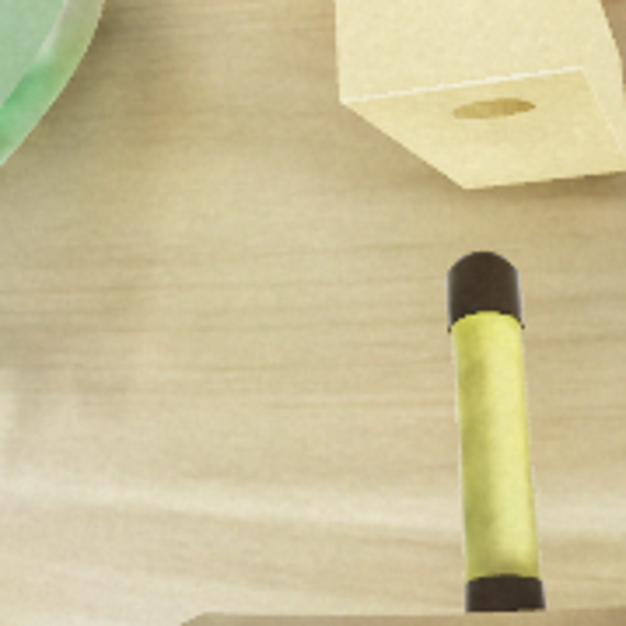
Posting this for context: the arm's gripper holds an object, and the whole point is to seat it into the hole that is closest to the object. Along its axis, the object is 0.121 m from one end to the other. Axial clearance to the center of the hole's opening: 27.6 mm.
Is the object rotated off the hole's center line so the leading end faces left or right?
Right
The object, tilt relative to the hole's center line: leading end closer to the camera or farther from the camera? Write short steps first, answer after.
If it were straight, the object would be seen about 83° from end-on
It's seen about 59° from end-on
Its tail end leans 83 - 59 = 24° closer to the camera, so its leading end points farther from the camera
Final answer: Farther
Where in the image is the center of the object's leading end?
(480, 261)
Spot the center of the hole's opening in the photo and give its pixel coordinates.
(492, 109)
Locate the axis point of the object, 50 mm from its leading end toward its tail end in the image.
(483, 528)
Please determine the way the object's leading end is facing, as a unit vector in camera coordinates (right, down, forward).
[0.02, -0.83, 0.56]
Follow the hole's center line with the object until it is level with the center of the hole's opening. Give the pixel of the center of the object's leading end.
(469, 114)
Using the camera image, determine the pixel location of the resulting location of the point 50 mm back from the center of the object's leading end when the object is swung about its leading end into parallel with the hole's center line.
(497, 537)
